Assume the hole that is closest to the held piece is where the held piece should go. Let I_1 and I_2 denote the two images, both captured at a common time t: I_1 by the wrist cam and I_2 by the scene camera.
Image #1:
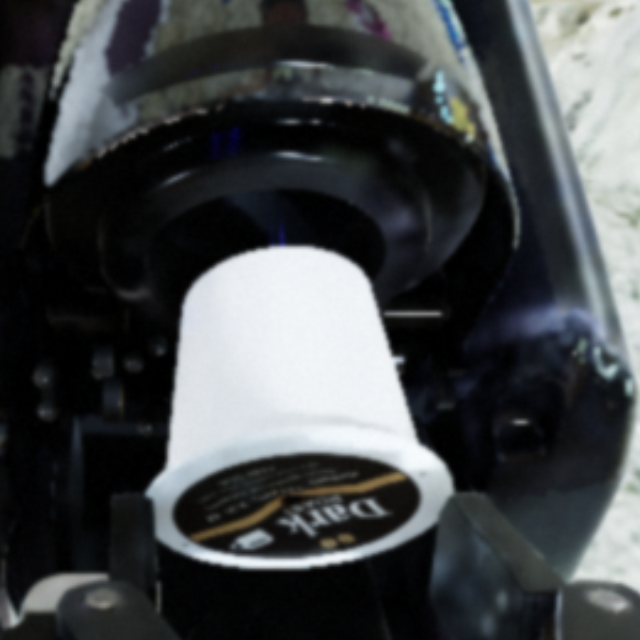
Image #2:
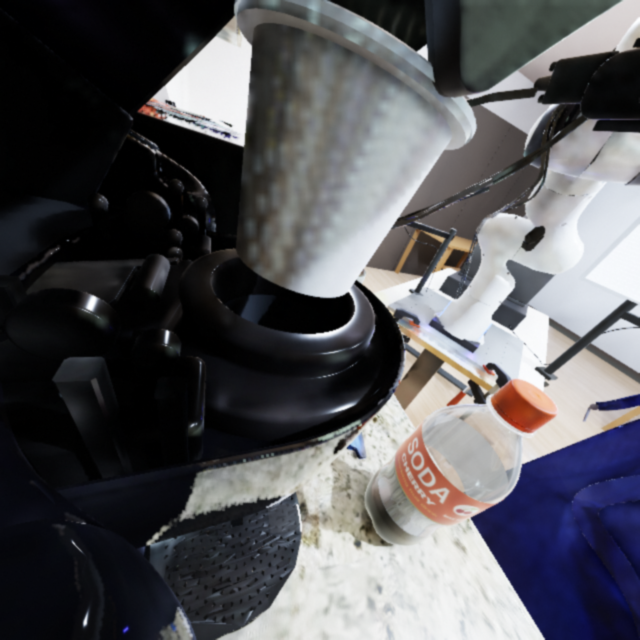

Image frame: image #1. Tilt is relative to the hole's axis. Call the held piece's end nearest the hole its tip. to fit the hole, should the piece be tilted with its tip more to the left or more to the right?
right
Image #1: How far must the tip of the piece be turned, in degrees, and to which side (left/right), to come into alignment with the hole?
1.6 degrees, right
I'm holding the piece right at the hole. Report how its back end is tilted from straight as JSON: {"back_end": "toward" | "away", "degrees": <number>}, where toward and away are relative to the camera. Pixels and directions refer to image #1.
{"back_end": "toward", "degrees": 5.0}
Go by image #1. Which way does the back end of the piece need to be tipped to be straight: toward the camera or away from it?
The back end needs to be tipped away from the camera.
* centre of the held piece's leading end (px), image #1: [275, 309]
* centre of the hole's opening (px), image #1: [261, 267]
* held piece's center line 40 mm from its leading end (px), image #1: [293, 495]
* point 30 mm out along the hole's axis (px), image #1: [269, 403]
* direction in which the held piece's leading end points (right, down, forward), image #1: [0.00, -0.88, 0.47]
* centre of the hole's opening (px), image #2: [288, 287]
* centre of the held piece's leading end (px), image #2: [296, 263]
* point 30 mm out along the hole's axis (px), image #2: [311, 190]
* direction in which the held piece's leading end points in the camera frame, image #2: [-0.37, 0.77, 0.52]
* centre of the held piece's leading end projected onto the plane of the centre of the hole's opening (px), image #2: [289, 290]
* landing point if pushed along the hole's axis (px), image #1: [273, 266]
